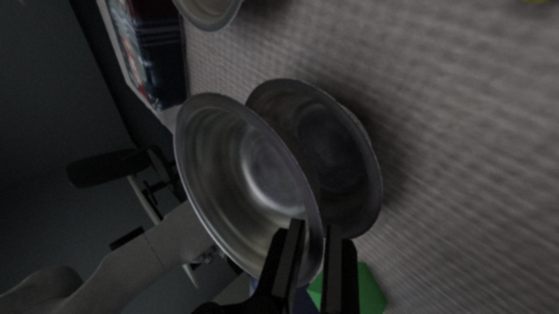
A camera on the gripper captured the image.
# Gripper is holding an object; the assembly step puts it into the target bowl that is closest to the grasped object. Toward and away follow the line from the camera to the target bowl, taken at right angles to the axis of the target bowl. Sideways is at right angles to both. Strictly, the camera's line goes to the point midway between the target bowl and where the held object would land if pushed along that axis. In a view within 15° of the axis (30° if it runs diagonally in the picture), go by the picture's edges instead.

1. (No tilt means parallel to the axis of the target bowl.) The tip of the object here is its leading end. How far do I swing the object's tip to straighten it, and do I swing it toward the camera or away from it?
9°, toward the camera
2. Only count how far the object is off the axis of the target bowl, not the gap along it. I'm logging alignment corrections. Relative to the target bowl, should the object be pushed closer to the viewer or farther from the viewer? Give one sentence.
It should be pushed closer to the viewer.
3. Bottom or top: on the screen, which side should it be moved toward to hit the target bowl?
bottom
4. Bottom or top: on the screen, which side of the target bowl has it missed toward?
top
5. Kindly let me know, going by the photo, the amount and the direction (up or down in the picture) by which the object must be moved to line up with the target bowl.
Down, 6 mm
